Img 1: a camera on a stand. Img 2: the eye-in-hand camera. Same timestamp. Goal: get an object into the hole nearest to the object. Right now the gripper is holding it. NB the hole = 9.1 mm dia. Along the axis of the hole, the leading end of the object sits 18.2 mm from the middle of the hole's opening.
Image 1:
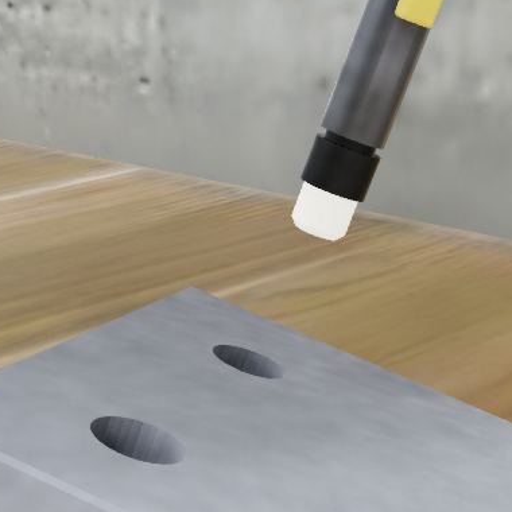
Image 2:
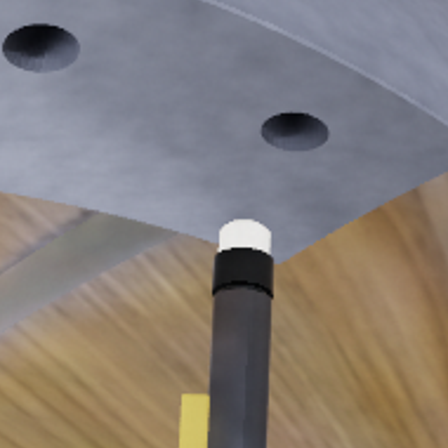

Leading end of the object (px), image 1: (315, 231)
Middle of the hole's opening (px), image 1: (249, 361)
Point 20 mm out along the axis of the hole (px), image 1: (307, 202)
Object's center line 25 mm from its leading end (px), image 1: (400, 10)
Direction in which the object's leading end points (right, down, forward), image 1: [-0.35, 0.91, 0.23]
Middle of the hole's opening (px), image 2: (294, 132)
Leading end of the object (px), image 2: (245, 229)
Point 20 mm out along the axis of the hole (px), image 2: (293, 244)
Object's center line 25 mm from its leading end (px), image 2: (237, 405)
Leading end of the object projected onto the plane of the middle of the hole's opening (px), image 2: (249, 129)
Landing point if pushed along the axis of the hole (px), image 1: (260, 381)
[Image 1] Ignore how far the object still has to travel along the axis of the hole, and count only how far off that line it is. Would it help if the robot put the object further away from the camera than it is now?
Yes
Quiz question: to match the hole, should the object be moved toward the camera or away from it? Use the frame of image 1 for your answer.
Away from it
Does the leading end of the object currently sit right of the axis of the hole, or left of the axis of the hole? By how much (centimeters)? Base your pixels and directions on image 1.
Right, 0.20 cm
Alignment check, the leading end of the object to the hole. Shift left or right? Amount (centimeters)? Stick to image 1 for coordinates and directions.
Left, 0.20 cm
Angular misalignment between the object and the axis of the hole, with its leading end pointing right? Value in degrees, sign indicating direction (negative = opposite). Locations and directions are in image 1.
-1
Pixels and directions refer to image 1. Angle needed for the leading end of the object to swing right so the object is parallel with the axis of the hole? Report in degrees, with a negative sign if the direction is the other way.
1
